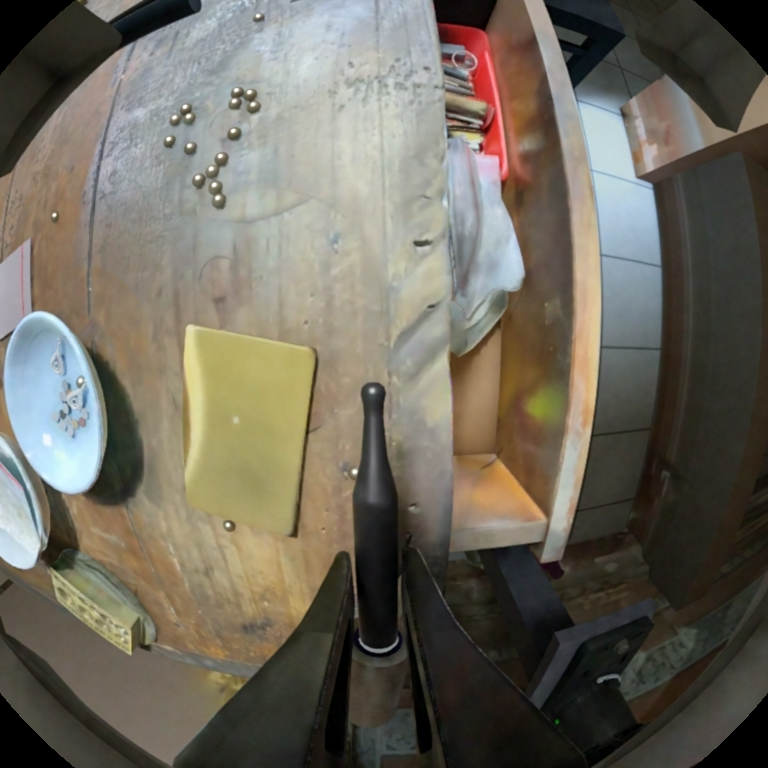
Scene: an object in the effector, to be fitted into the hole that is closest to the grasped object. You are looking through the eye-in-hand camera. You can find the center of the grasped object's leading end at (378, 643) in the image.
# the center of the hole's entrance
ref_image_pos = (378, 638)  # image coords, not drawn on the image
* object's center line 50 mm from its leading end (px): (375, 521)
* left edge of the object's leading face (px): (361, 641)
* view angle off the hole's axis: 36°
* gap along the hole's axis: 1.6 mm
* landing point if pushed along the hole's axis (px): (378, 645)
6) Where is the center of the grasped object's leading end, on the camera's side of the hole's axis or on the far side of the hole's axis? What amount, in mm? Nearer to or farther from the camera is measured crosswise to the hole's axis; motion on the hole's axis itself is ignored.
camera's side, 3.0 mm
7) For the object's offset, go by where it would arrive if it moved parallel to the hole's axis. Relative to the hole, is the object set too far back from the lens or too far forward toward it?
Too far forward toward the lens, 3.0 mm.
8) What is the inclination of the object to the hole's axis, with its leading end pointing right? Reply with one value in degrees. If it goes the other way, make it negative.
6
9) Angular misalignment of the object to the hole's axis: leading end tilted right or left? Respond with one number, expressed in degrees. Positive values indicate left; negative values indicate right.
-6
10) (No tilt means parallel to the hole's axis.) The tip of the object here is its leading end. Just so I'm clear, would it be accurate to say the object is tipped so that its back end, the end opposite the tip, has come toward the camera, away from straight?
No
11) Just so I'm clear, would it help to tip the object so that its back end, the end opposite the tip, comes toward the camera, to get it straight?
Yes
